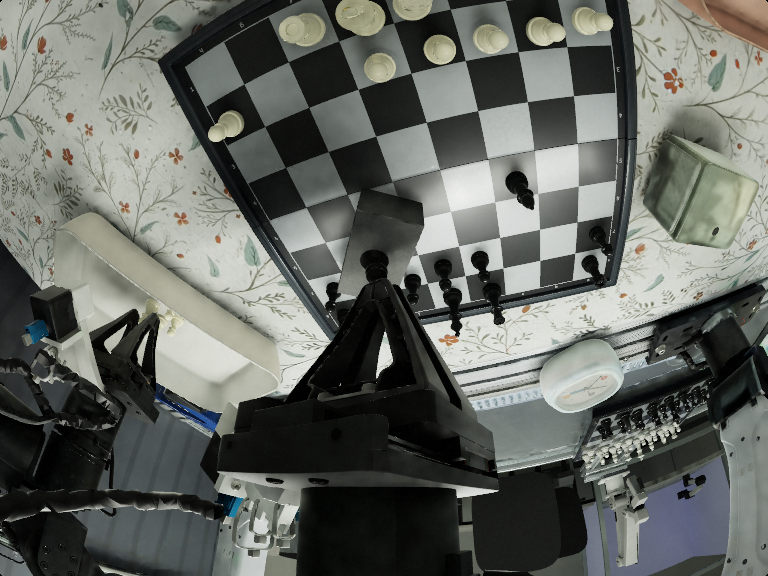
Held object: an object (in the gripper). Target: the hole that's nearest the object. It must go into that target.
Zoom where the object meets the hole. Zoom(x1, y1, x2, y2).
zoom(340, 210, 440, 310)
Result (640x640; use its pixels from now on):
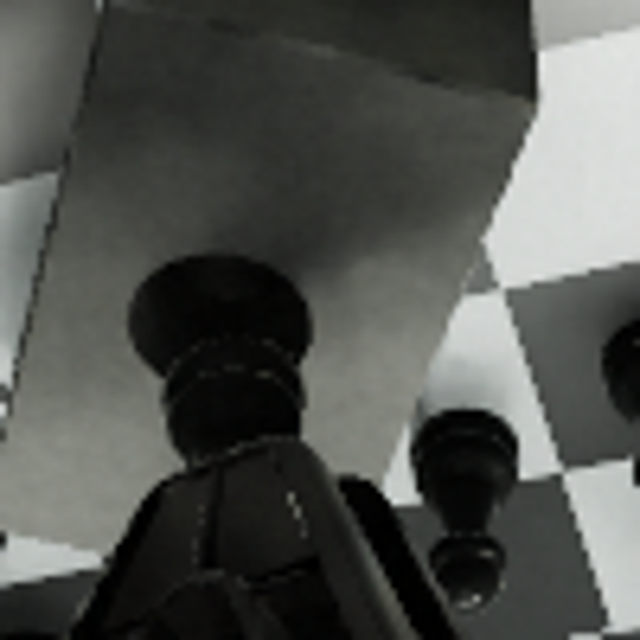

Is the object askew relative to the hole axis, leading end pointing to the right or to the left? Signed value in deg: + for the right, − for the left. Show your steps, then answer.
Leading end at (233, 385)
10 mm back along its center line: (236, 470)
If it were straight, that would be at (225, 465)
The difference has a component of 11.2 px to the right
At about 12.08 px/mm, that's 11.2 / 12.08 = 0.9 mm
Its back end leans asin(0.9 / 10) = 5° that way, so its leading end points to the left
So: -5
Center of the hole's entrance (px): (219, 326)
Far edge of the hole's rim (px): (212, 396)
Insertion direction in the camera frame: [0.05, -0.70, 0.72]
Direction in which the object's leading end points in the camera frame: [-0.04, -0.74, 0.67]
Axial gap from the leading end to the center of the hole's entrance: 7.7 mm
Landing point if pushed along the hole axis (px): (239, 328)
